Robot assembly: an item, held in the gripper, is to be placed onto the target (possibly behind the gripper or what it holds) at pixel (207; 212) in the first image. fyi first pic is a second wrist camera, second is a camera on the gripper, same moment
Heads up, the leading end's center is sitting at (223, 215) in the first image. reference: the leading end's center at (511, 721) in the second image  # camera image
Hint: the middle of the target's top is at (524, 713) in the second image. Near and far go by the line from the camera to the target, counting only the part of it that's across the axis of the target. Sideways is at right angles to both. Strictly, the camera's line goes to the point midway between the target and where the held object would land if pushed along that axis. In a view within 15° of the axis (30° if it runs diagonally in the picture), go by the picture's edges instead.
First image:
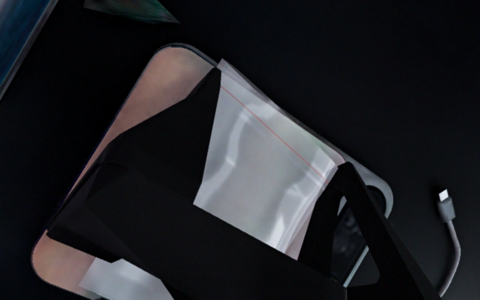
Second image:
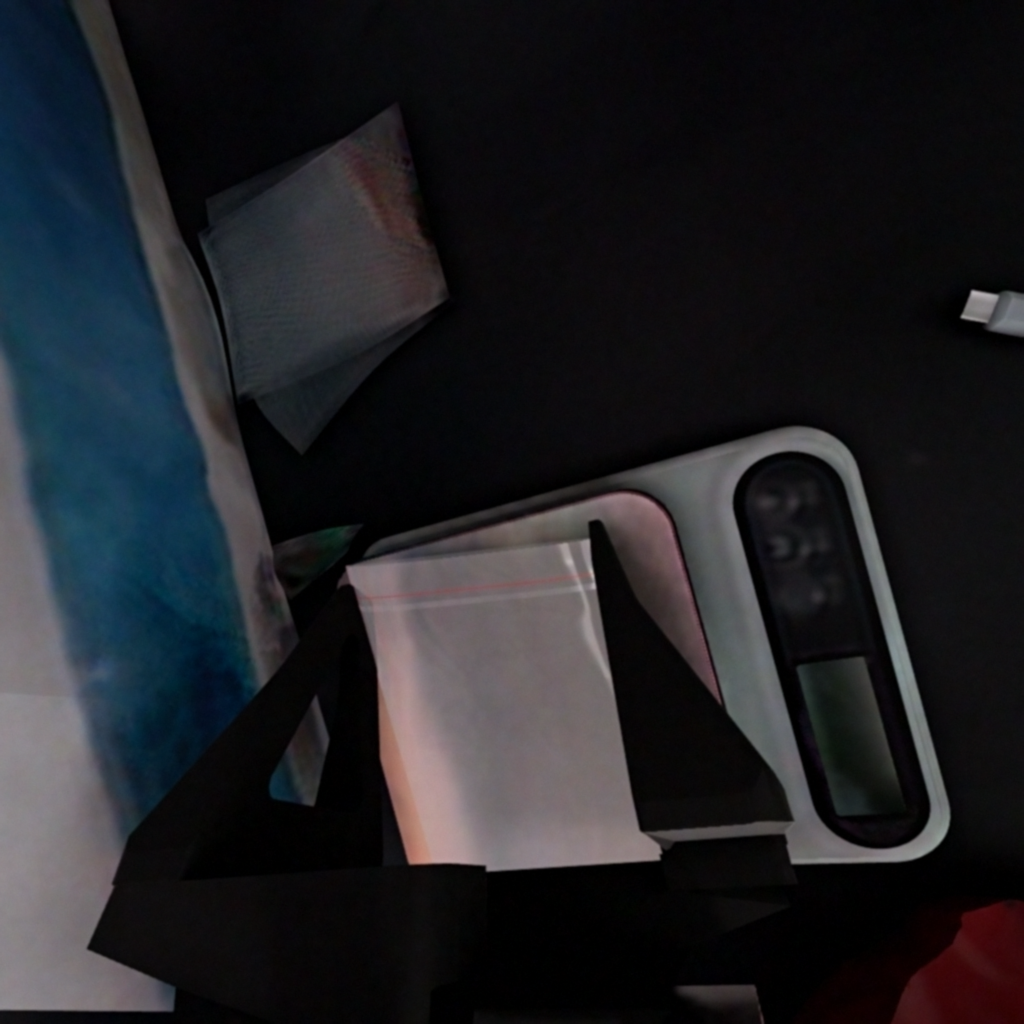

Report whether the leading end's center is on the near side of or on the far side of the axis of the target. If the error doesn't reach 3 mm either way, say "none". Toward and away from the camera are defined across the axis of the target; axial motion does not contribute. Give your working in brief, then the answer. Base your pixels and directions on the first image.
The first image: leading end at (223, 215), target at (207, 212)
The second image: leading end at (511, 721), target at (524, 713)
Let g be the gap along the axis, d the offset away from the first image's camera, and s the offset to the right in the first image
s ≈ 5.2 mm
In the first image it looks 4.9 mm out along the axis: 0.35 g + 0.93 d - 0.04 s = 4.9
In the second image it looks 4.0 mm out along the axis: 0.52 g - 0.25 d - 0.82 s = 4.0
Solving: g = 15.7 mm, d = -0.4 mm
=> none
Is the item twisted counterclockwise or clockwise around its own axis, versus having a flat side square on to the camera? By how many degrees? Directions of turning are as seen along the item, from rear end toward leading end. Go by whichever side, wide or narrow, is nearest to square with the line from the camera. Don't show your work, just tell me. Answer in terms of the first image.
Counterclockwise, 25 degrees
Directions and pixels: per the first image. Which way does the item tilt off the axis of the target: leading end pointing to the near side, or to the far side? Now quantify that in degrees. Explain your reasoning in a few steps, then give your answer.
If it were straight, the item would be seen about 23° from end-on
It's seen about 27° from end-on
Its rear end leans 27 - 23 = 4° to the far side, so its leading end points to the near side
=> Near side, 4 degrees
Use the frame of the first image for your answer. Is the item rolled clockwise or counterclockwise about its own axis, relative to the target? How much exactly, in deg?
Clockwise, 1 degree
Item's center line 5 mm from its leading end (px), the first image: (225, 220)
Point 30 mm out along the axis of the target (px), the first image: (220, 234)
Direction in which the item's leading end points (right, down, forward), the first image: [-0.30, -0.20, 0.93]
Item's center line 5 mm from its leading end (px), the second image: (507, 730)
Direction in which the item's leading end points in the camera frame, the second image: [0.23, -0.11, 0.97]
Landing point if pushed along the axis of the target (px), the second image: (526, 698)
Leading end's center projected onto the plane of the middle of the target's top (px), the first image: (216, 205)
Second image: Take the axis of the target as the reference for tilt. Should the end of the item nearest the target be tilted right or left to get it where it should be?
right
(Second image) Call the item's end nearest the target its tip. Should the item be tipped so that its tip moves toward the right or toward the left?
Its tip should move toward the right.
